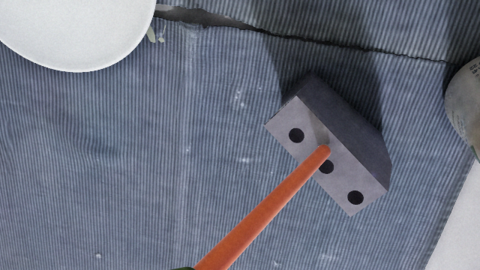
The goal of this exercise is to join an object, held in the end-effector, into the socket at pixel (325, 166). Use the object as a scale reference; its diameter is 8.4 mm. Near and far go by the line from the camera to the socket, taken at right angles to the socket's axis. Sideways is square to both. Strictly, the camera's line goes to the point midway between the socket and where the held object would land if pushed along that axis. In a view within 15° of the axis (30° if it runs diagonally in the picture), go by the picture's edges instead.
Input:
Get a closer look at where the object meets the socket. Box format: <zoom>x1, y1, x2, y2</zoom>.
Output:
<zoom>290, 100, 390, 200</zoom>
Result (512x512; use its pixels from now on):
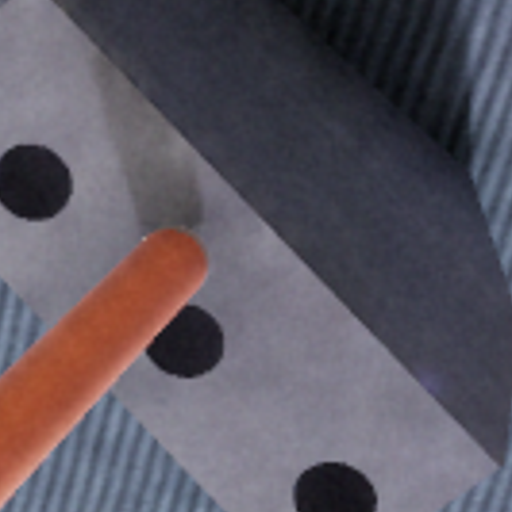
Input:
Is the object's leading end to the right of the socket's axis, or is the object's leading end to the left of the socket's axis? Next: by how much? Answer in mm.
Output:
left, 5.0 mm
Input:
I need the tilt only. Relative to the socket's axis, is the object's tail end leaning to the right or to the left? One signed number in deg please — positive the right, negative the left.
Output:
-6
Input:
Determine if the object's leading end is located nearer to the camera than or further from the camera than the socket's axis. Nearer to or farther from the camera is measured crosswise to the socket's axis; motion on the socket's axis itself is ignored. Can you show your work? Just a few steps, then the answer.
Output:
Leading end at [176, 258], socket at [183, 340]
Gap along the axis ≈ 3.2 mm
Pushed straight in, it lands at [181, 248]
Its miss has a component of 81.7 px nearer to the camera
Scale that way ≈ 7.66 px/mm
Offset = 81.7 / 7.66 = 10.7 mm
Answer: nearer
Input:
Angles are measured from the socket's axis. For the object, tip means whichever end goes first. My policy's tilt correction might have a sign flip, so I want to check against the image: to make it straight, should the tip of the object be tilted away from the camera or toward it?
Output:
The tip should be tilted toward the camera.
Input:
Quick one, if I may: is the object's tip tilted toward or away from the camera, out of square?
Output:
Away
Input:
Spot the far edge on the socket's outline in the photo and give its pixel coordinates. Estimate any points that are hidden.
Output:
[166, 373]
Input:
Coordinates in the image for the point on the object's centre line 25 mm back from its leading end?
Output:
[113, 322]
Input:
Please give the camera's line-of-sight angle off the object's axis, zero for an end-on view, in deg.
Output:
22°
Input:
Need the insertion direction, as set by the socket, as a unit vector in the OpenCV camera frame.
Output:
[0.35, -0.33, 0.88]
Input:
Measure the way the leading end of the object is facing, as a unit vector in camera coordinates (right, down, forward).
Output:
[0.43, -0.25, 0.87]
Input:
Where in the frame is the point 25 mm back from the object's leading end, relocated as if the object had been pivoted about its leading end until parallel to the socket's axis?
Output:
[132, 342]
